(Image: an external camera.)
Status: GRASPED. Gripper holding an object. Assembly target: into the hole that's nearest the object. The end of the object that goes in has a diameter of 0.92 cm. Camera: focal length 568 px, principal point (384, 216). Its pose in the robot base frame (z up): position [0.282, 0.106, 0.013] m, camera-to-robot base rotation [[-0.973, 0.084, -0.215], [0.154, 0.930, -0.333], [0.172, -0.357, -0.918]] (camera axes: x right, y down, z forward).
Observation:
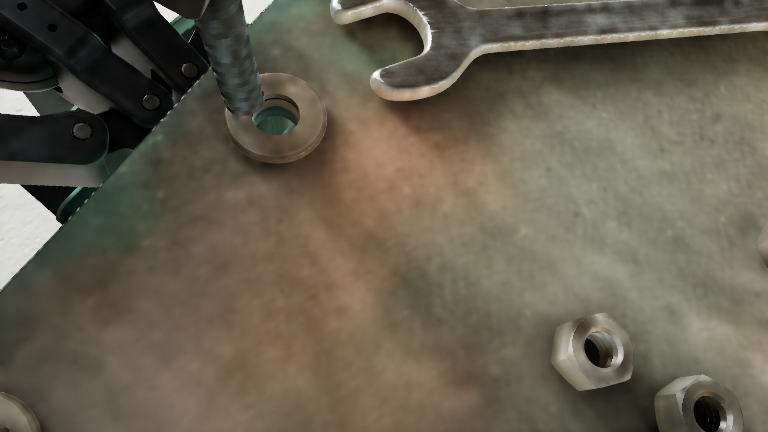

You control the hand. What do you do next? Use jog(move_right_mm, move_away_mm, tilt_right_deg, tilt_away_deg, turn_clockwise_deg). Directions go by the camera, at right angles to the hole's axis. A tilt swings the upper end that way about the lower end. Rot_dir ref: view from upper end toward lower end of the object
jog(6.7, -1.7, 8, -6, 0)

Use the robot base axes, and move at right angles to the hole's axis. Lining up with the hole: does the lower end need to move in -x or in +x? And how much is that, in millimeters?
-x, 7 mm

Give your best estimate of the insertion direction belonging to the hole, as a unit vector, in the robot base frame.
[0.00, 0.00, -1.00]

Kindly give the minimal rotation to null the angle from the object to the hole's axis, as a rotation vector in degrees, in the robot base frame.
[-6, -8, 0]

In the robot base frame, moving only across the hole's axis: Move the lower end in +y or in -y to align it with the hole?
+y

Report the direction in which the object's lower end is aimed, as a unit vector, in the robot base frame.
[-0.13, 0.11, -0.99]

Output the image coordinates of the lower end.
(245, 101)

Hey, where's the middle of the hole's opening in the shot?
(275, 114)

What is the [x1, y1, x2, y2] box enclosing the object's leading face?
[225, 86, 265, 117]

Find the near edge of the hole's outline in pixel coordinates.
(277, 135)

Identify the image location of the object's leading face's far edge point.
(245, 85)

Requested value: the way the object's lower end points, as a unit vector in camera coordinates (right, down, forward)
[-0.03, 0.44, 0.90]

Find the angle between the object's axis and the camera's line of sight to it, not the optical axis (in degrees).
39 degrees

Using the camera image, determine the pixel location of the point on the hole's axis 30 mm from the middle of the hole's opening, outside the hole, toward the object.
(275, 30)

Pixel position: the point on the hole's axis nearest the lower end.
(275, 107)

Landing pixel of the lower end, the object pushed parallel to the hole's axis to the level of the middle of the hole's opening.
(246, 108)

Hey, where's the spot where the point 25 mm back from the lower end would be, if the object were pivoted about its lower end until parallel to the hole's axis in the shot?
(238, 29)

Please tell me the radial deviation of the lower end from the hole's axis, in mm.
7 mm
